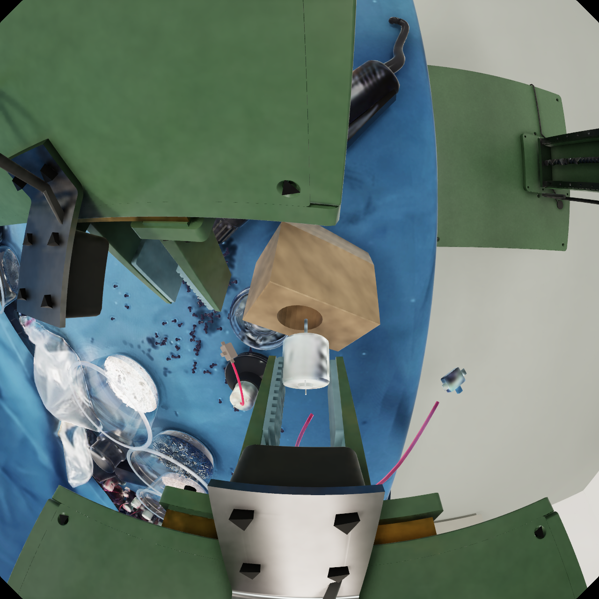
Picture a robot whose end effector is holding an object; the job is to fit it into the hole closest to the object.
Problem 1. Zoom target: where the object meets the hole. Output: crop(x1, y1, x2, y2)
crop(170, 260, 390, 480)
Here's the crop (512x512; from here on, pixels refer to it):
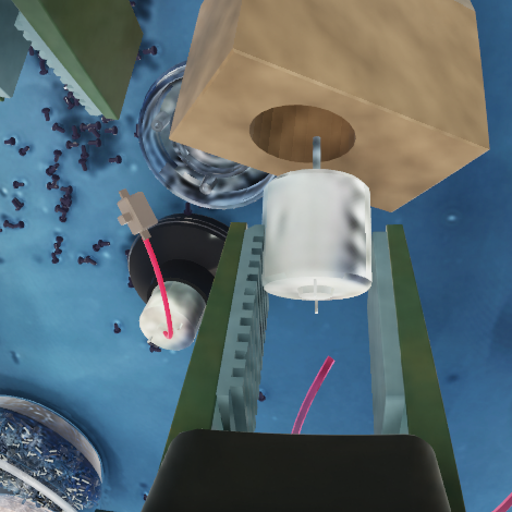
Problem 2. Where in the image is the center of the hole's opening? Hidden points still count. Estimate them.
(302, 135)
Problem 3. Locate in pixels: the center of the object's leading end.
(316, 138)
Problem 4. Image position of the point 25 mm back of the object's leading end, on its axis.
(316, 240)
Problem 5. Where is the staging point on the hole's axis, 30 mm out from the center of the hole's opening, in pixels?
(291, 247)
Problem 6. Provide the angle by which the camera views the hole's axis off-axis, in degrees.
58
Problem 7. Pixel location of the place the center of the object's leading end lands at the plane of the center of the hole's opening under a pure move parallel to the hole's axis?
(318, 118)
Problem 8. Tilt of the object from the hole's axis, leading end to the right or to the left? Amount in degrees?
4 degrees left
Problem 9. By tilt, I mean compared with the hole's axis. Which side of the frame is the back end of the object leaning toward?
Right
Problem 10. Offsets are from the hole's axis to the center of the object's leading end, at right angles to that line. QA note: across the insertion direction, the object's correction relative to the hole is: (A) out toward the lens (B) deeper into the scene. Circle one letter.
B
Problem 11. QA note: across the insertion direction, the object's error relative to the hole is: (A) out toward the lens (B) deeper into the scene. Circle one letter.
A
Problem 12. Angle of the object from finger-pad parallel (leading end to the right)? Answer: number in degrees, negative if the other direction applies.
-1
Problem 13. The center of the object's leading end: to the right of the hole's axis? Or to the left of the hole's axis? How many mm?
3.6 mm right
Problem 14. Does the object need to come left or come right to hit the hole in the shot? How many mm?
Left, 3.6 mm
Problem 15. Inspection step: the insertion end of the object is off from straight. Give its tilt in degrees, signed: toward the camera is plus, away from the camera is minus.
6°
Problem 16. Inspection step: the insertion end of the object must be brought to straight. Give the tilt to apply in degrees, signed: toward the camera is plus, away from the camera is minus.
-6°
